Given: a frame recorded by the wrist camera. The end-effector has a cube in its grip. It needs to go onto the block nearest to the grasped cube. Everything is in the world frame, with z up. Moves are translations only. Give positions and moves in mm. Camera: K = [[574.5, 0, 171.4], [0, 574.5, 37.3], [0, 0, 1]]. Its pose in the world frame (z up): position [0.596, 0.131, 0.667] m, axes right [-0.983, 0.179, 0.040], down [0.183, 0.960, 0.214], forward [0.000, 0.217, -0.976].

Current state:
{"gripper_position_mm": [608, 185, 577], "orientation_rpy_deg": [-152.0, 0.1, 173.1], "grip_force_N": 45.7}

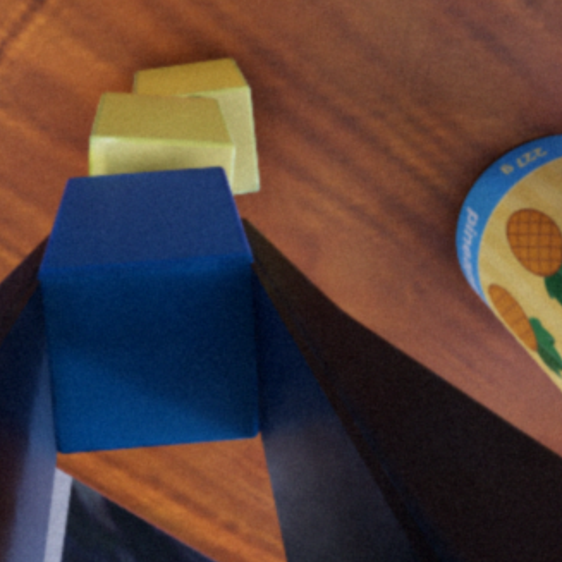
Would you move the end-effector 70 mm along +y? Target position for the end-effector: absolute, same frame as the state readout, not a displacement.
[608, 255, 577]
